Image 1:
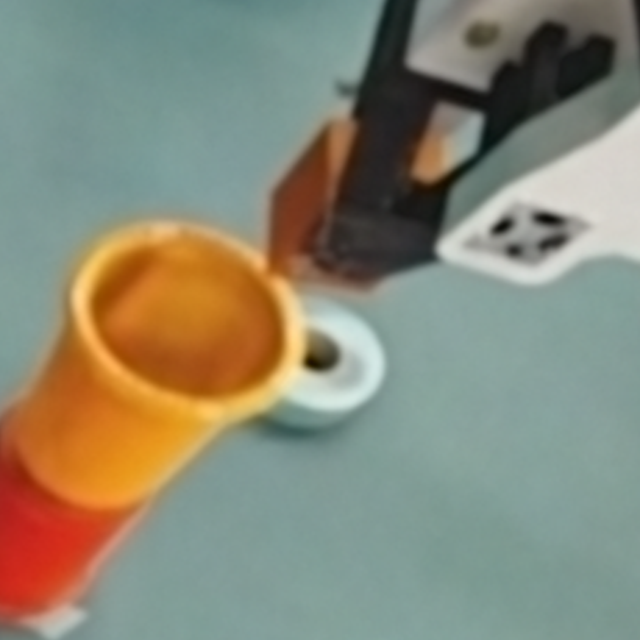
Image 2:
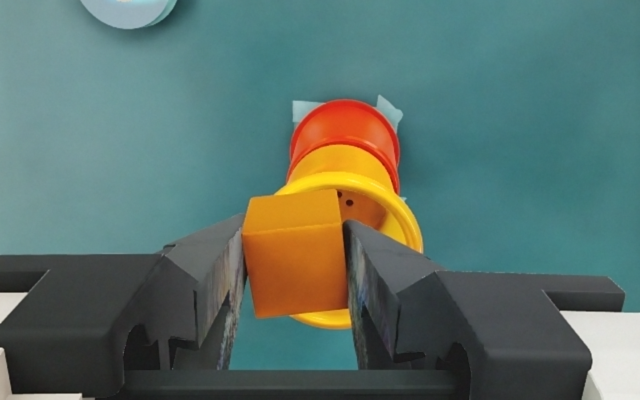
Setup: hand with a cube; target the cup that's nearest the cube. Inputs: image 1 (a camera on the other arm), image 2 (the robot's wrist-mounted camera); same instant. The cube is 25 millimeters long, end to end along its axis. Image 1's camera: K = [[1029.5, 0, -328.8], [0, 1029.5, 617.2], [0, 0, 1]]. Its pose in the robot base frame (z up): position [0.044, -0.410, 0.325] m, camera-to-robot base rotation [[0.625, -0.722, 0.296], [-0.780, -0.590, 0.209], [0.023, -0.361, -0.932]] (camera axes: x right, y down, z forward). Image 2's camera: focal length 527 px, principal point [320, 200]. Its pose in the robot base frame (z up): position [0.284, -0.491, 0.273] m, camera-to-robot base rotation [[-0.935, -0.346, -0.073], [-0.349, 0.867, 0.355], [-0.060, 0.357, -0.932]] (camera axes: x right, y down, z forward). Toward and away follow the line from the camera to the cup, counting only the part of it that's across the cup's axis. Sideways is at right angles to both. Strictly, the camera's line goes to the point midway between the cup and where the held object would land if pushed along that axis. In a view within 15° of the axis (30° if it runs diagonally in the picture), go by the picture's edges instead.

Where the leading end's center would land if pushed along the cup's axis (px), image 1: [267, 302]
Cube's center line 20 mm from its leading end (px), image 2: [297, 263]
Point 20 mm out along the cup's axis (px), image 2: [333, 288]

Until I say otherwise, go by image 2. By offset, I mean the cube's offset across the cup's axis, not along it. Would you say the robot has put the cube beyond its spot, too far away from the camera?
No
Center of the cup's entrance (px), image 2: [335, 258]
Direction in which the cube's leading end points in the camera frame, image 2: [-0.02, -0.36, 0.93]
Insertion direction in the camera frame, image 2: [0.06, -0.36, 0.93]
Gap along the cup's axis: 21.4 mm
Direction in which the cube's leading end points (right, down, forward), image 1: [0.01, 0.29, 0.96]
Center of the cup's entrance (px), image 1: [186, 312]
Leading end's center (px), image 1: [318, 243]
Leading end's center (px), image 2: [298, 231]

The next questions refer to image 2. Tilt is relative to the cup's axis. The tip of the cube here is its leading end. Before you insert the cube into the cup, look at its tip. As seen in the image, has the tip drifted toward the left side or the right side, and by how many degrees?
The left side, 5 degrees

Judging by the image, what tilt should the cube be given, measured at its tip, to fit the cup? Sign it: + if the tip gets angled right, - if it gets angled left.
5°
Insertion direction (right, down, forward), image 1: [-0.02, 0.36, 0.93]
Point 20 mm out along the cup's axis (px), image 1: [227, 258]
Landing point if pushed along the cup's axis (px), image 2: [304, 204]
